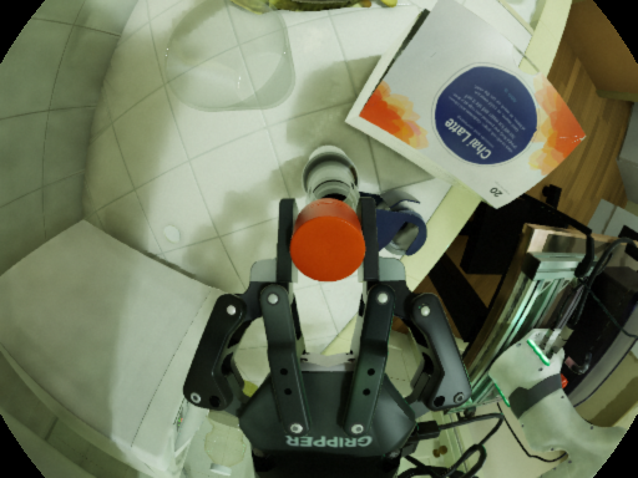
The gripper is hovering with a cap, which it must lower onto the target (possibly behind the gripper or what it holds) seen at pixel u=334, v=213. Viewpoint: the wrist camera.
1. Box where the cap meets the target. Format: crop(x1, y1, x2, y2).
crop(260, 150, 390, 280)
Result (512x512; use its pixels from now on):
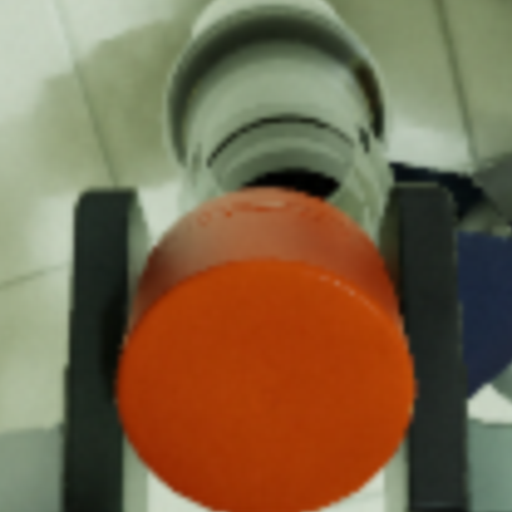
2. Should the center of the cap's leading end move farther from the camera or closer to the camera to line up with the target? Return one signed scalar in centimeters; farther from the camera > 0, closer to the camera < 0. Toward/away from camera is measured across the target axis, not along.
-0.5
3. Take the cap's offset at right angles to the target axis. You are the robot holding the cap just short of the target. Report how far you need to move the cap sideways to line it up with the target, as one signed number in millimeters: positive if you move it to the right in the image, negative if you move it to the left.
+4 mm
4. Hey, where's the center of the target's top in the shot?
[293, 248]
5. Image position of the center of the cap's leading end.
[265, 310]
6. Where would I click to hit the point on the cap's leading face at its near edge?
[254, 187]
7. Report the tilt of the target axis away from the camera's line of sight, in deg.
20°
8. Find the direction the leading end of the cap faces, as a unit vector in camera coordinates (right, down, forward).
[0.03, -0.46, 0.89]
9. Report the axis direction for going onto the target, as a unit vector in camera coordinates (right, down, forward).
[0.02, -0.43, 0.90]
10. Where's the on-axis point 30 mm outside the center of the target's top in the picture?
[305, 348]
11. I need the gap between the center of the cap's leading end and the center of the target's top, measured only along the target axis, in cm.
0.7 cm
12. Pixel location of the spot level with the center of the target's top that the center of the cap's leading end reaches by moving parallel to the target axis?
[264, 287]
